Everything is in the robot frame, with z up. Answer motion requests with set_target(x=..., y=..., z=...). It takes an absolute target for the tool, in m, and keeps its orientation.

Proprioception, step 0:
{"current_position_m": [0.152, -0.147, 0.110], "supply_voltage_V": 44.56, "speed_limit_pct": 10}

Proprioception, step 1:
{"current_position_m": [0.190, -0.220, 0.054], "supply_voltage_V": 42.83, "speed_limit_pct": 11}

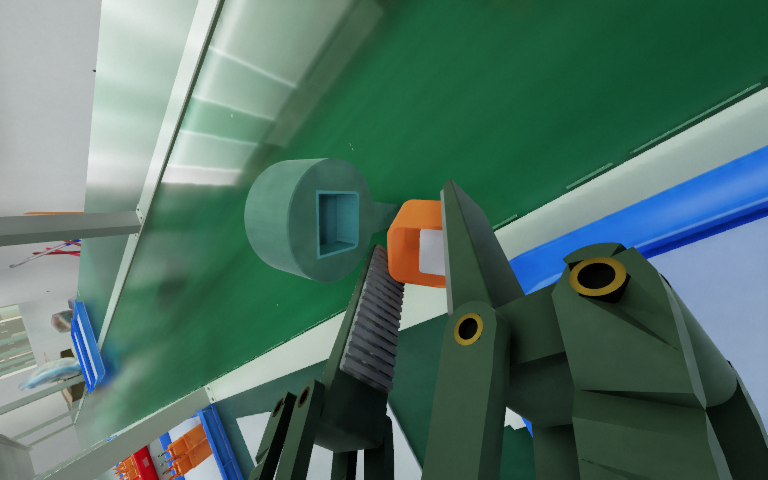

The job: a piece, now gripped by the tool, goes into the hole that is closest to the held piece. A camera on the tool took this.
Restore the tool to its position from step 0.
set_target(x=0.152, y=-0.147, z=0.110)
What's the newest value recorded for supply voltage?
42.83 V
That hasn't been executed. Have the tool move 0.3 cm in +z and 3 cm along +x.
set_target(x=0.220, y=-0.220, z=0.057)
